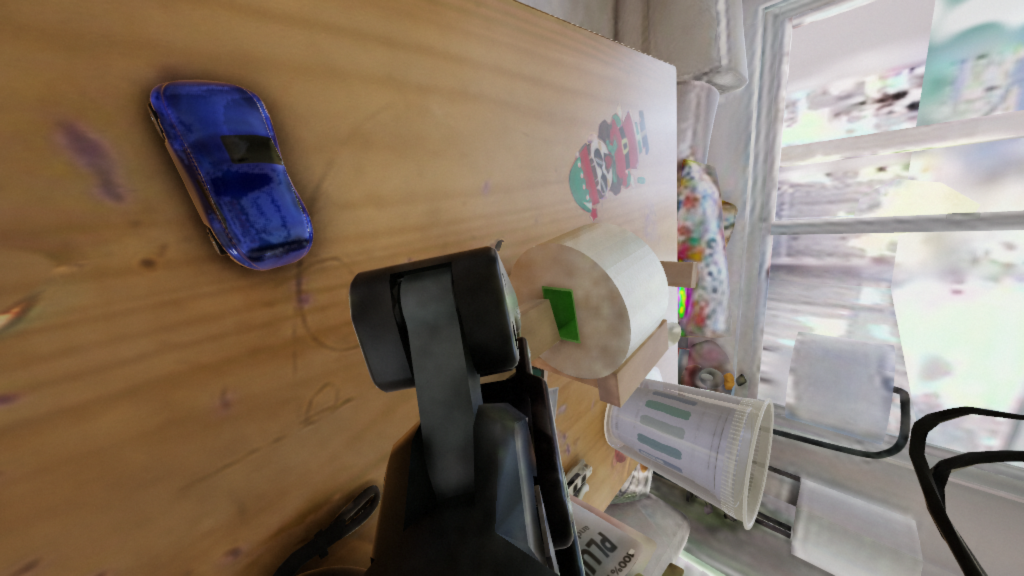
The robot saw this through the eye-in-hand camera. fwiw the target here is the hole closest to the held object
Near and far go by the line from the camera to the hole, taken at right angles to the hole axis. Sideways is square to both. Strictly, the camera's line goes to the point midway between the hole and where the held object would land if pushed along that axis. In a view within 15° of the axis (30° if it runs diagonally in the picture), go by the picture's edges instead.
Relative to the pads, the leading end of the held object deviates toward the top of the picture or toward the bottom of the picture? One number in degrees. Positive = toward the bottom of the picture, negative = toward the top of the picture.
0
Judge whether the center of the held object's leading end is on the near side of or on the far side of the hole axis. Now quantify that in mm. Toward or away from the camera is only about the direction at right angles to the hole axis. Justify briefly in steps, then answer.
Leading end at (545, 319), hole at (560, 314)
Gap along the axis ≈ 3.9 mm
Pushed straight in, it lands at (549, 316)
Its miss has a component of 10.1 px to the far side
Scale that way ≈ 1.22 px/mm
Offset = 10.1 / 1.22 = 8.3 mm
So: 8.3 mm to the far side
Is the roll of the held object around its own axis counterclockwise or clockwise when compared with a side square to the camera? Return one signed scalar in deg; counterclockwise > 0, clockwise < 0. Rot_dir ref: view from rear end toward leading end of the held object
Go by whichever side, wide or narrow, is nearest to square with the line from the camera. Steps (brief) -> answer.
Across its leading end, its midline runs from (539, 299) to (551, 339)
Square to the camera, that would run from (533, 301) to (558, 337)
So it's rolled about 25° clockwise
So: -25
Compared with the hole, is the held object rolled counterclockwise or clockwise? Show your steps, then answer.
Across its leading end, its midline runs from (539, 299) to (551, 339)
Matched to the hole, that would run from (542, 299) to (549, 338)
So it's rolled about 8° counterclockwise
So: counterclockwise
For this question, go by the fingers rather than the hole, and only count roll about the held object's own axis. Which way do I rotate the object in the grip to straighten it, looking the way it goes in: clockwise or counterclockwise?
clockwise
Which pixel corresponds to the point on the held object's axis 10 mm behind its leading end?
(534, 326)
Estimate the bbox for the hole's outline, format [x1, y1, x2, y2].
[543, 288, 578, 341]
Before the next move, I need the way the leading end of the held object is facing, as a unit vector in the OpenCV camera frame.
[0.68, -0.35, 0.64]
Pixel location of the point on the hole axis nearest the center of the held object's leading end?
(556, 317)
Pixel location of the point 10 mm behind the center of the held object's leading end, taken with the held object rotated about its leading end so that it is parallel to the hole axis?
(534, 326)
